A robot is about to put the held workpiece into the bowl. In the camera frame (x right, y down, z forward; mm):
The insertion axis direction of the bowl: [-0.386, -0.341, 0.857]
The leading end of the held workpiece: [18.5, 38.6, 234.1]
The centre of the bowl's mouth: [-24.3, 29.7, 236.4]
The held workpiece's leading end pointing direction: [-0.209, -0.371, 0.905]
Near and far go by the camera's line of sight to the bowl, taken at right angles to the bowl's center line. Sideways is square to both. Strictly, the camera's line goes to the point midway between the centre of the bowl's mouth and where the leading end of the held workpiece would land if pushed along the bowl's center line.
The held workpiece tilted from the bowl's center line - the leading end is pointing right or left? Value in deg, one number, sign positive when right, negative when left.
9

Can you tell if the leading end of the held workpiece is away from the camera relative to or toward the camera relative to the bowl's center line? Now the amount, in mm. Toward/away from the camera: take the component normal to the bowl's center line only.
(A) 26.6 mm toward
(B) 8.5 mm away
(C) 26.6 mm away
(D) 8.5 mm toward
C

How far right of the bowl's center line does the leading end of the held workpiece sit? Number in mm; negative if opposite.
27.3
